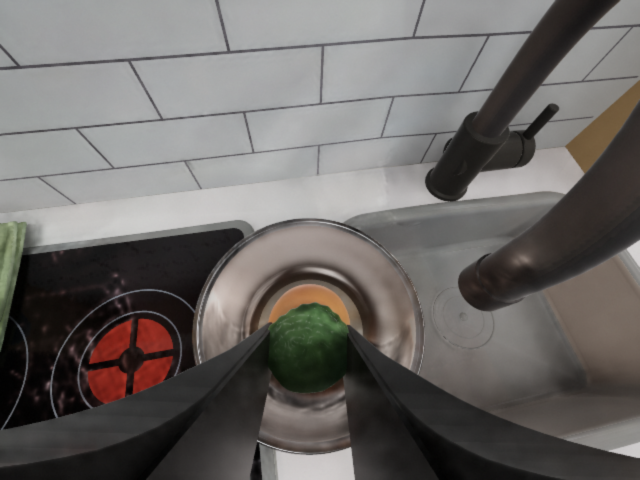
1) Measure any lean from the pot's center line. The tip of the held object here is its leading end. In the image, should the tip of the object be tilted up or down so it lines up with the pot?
down
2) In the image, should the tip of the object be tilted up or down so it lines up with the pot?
down
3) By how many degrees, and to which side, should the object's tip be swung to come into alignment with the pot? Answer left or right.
2 degrees, left
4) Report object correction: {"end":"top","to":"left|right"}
{"end":"top","to":"right"}
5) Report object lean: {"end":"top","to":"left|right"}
{"end":"top","to":"left"}
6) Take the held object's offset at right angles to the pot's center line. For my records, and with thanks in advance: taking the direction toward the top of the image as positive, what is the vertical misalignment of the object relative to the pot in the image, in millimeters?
-4.5 mm
